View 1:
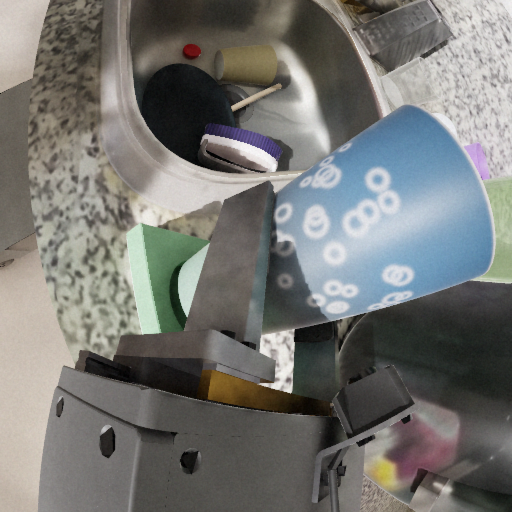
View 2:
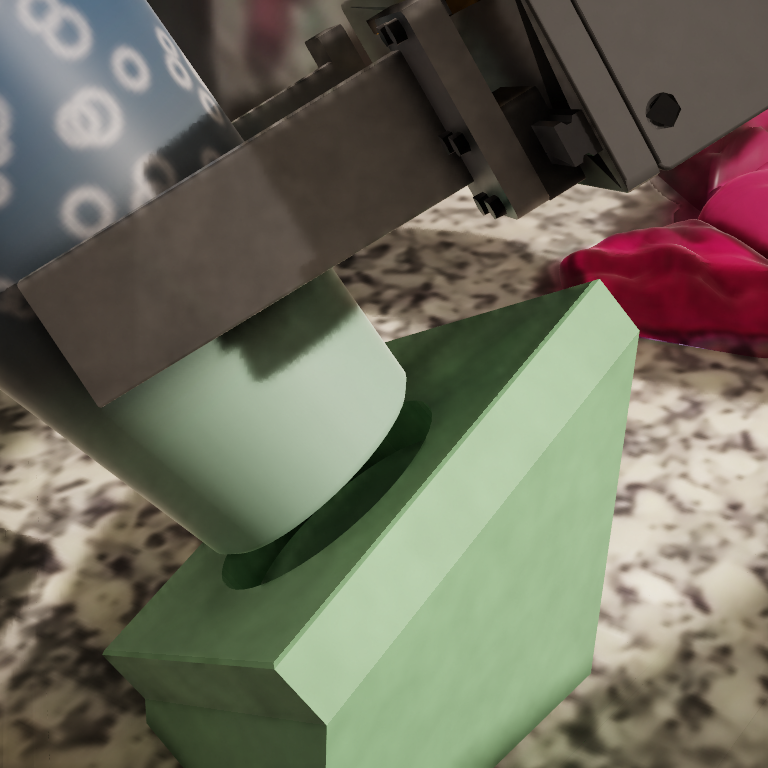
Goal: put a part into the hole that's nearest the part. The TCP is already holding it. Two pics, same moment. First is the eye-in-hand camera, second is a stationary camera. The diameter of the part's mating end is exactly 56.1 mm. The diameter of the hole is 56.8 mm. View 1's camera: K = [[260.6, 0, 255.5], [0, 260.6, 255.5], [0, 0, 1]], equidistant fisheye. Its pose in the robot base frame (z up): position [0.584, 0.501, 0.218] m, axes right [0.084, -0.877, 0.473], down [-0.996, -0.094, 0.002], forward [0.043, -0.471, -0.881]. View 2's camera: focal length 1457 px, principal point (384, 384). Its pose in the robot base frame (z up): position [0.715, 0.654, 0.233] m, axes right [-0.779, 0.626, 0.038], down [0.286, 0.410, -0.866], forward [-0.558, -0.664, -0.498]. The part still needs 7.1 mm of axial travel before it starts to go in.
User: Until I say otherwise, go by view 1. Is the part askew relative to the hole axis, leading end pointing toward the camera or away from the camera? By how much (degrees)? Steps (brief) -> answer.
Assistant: If it were straight, the part would be seen about 53° from end-on
It's seen about 54° from end-on
Its back end leans 54 - 53 = 1° away from the camera, so its leading end points toward the camera
Answer: Toward, 1°
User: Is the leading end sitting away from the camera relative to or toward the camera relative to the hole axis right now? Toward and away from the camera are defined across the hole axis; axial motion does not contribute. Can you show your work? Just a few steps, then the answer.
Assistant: View 1: leading end at (208, 299), hole at (203, 301)
View 2: leading end at (313, 463), hole at (325, 491)
Let g be the gap along the axis, d the offset away from view 1's camera, and s the offset downward in view 1
s ≈ 0.1 mm
In view 1 it looks 3.4 mm out along the axis: 0.79 g + 0.62 d = 3.4
In view 2 it looks 2.0 mm across the axis (right is positive): -0.57 d + 0.82 s = 2.0
Solving: g = 6.9 mm, d = -3.4 mm
Answer: Toward
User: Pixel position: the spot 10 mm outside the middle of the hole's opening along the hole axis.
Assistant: (215, 297)
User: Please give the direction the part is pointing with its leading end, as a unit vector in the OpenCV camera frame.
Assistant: [-0.83, 0.41, 0.38]
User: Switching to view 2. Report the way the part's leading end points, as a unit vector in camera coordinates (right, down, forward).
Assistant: [0.65, 0.71, 0.28]
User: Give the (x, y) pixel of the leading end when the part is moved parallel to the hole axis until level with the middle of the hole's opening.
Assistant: (335, 488)
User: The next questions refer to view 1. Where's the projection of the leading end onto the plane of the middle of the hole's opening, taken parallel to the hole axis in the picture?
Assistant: (200, 302)
